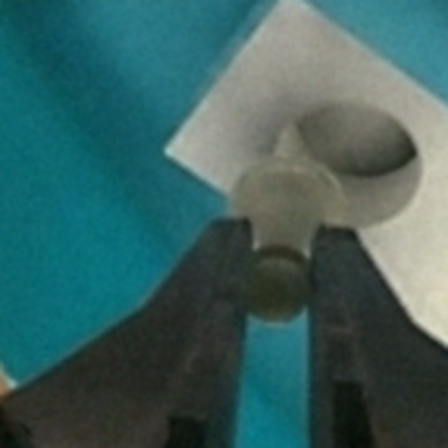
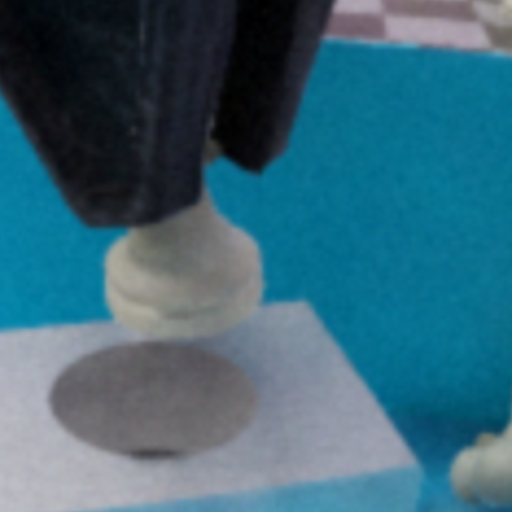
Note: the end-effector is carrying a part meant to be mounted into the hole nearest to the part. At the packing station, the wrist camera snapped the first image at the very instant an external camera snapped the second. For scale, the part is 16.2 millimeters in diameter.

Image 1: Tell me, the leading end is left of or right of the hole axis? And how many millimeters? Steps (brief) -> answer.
Leading end at (287, 203), hole at (347, 165)
Gap along the axis ≈ 7.7 mm
Pushed straight in, it lands at (297, 176)
Its miss has a component of 44.2 px left
Scale that way ≈ 6.97 px/mm
Offset = 44.2 / 6.97 = 6.3 mm
Final answer: 6.3 mm left
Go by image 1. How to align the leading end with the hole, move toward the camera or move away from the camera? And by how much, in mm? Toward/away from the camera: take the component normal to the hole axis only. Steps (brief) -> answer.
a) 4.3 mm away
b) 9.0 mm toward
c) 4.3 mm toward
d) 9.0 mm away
Image 1: leading end at (287, 203), hole at (347, 165)
Image 2: leading end at (184, 295), hole at (154, 395)
Let g be the gap along the axis, d the offset away from image 1's camera, and s the offset to the right in image 1
s ≈ -6.3 mm
In image 1 it looks 7.4 mm out along the axis: 0.51 g + 0.86 d + 0.03 s = 7.4
In image 2 it looks 10.3 mm out along the axis: 0.83 g + 0.47 d - 0.31 s = 10.3
Solving: g = 7.6 mm, d = 4.3 mm
Final answer: c
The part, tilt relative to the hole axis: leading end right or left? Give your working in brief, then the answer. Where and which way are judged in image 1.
Leading end at (287, 203)
20 mm back along its center line: (275, 290)
If it were straight, that would be at (257, 286)
The difference has a component of 18.3 px right
At about 8.05 px/mm, that's 18.3 / 8.05 = 2.3 mm
Its tail end leans asin(2.3 / 20) = 7° that way, so its leading end points left
Final answer: Left
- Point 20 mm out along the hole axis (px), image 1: (325, 242)
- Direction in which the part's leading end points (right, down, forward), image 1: [0.06, -0.42, 0.91]
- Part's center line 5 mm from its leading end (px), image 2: (181, 254)
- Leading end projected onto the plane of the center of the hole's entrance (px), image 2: (182, 359)
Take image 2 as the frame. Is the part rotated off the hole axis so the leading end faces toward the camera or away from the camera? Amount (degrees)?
4 degrees away
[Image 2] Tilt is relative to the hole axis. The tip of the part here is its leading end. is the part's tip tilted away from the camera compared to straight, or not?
yes
